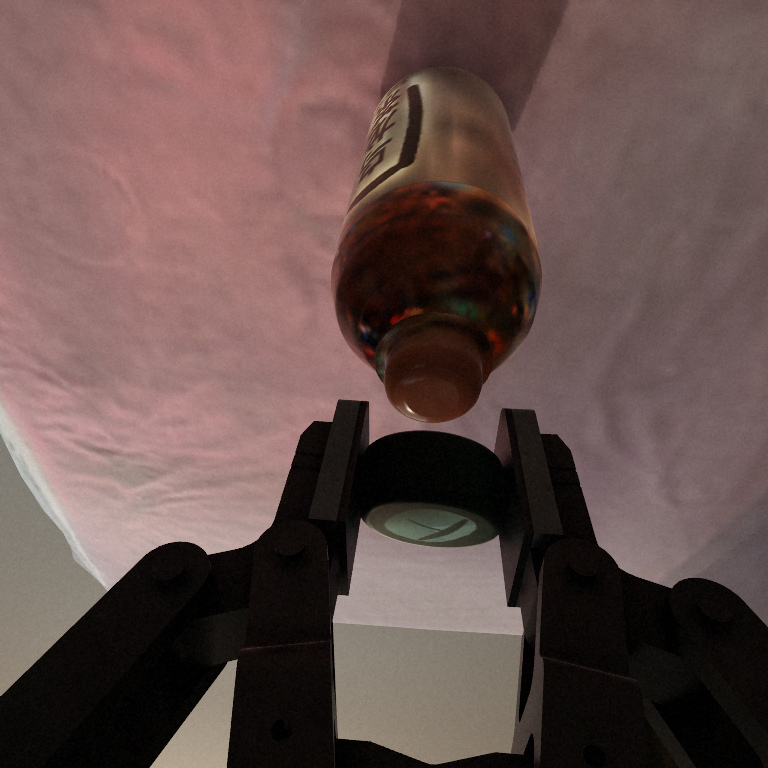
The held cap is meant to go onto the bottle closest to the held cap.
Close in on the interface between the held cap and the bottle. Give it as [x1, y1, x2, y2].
[270, 280, 550, 560]
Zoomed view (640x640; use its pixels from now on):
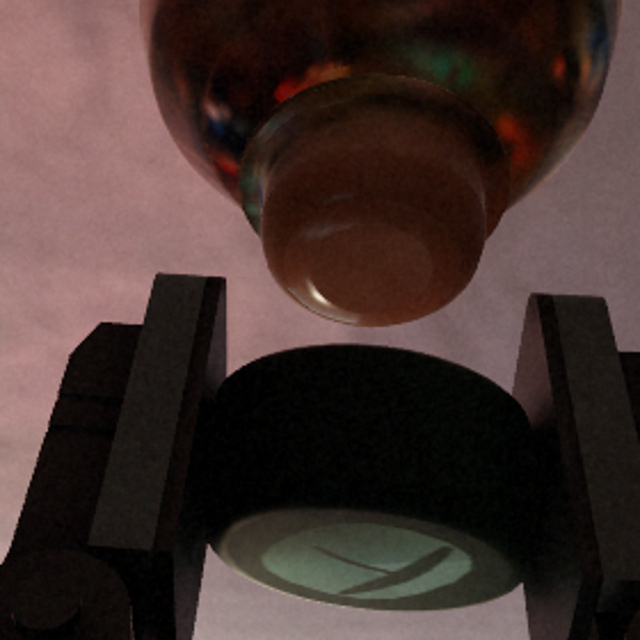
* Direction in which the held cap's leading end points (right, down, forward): [0.09, -0.84, 0.54]

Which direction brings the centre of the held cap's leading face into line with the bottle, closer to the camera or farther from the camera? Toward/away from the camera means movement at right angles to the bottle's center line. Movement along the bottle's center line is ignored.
Farther

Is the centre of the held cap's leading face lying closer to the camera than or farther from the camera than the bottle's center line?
Closer

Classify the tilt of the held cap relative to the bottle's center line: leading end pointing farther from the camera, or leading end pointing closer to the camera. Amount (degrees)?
15° closer

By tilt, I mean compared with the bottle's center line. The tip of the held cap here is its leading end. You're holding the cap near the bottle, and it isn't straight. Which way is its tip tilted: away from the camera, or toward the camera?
toward
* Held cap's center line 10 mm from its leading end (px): (366, 506)
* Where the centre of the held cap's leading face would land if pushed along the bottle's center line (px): (370, 244)
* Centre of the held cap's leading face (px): (370, 409)
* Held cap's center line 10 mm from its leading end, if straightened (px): (370, 492)
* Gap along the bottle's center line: 24 mm
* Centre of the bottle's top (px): (372, 270)
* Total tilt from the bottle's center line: 15°
